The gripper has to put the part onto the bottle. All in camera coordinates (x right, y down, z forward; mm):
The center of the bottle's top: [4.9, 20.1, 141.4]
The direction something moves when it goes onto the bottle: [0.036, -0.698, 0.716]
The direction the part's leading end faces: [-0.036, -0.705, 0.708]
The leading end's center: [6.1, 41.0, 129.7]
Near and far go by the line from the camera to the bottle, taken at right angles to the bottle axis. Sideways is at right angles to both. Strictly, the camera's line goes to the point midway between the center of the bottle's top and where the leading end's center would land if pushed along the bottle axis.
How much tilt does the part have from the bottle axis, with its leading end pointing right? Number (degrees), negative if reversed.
-4

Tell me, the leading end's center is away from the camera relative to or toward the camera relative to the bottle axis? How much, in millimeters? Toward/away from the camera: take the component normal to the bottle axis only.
6.9 mm away

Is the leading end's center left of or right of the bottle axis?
Right

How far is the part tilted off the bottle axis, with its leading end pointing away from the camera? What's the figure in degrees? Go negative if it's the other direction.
-1
